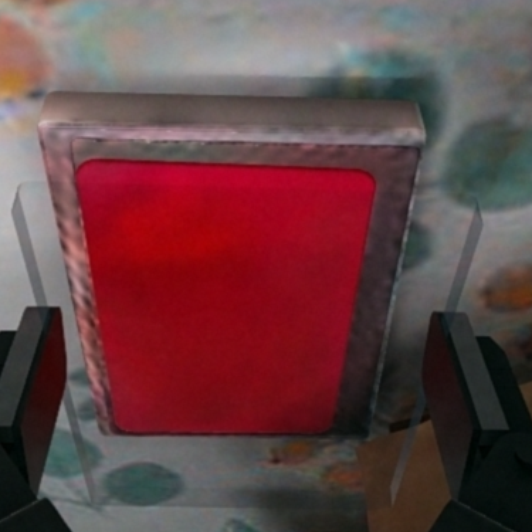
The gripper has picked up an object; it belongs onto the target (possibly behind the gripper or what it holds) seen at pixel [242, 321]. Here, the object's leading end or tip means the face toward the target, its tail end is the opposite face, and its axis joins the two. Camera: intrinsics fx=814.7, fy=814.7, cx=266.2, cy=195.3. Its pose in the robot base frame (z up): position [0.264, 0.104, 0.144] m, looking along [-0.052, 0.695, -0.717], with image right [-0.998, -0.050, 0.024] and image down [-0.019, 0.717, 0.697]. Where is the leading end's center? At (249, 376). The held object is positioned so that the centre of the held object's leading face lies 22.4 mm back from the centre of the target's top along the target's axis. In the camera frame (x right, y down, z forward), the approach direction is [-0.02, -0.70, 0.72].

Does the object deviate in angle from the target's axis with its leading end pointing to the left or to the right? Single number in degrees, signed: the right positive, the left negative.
0.7
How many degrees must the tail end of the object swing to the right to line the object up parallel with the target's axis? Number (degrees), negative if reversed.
0.7
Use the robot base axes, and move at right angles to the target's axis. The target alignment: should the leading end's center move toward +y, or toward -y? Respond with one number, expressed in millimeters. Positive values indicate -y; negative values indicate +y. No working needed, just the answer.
-8.9
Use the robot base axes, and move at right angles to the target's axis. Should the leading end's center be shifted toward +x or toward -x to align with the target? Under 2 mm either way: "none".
none
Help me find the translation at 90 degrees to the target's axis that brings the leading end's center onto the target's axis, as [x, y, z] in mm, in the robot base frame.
[1.4, 8.9, 0.0]
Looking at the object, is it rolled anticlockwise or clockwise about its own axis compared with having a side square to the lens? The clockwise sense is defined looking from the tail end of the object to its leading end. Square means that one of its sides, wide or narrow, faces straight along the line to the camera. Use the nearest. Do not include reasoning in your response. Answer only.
clockwise
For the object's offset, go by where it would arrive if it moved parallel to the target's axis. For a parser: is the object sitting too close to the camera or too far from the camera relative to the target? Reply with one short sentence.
It is too close to the camera.
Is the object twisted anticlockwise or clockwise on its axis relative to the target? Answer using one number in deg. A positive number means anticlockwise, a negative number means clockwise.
0.3
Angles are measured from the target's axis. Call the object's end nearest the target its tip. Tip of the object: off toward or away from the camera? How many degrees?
Toward, 2.9°
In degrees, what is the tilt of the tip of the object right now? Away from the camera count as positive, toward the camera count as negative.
-2.9°
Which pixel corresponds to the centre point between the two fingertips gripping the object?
(246, 328)
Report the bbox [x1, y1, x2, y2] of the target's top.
[60, 140, 437, 440]
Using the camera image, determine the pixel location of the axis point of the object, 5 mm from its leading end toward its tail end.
(249, 395)
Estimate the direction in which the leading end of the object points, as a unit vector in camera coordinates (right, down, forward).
[-0.01, -0.73, 0.68]
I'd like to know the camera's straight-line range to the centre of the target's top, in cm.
21.4 cm
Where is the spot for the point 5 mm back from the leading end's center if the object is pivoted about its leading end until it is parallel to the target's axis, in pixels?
(250, 394)
